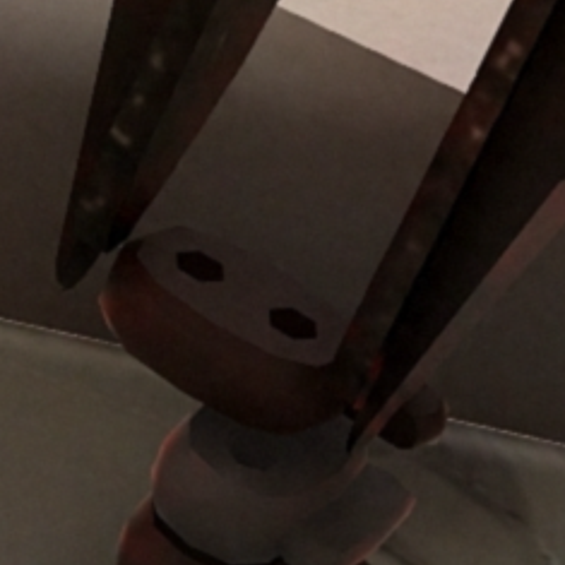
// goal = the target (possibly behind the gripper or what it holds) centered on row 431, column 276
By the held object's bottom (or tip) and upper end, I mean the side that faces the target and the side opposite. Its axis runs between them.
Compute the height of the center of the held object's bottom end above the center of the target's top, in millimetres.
0.7
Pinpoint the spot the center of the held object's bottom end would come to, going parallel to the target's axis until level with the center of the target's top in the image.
[213, 370]
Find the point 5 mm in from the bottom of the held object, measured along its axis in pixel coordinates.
[237, 316]
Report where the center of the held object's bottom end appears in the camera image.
[216, 364]
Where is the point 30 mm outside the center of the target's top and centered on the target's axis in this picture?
[419, 135]
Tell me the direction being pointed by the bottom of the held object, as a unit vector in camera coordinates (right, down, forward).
[-0.30, 0.78, 0.55]
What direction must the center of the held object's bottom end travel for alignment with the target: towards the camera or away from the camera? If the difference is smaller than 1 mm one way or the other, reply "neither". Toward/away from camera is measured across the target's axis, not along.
towards
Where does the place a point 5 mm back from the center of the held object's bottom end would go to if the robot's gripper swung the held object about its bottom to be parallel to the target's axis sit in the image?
[238, 317]
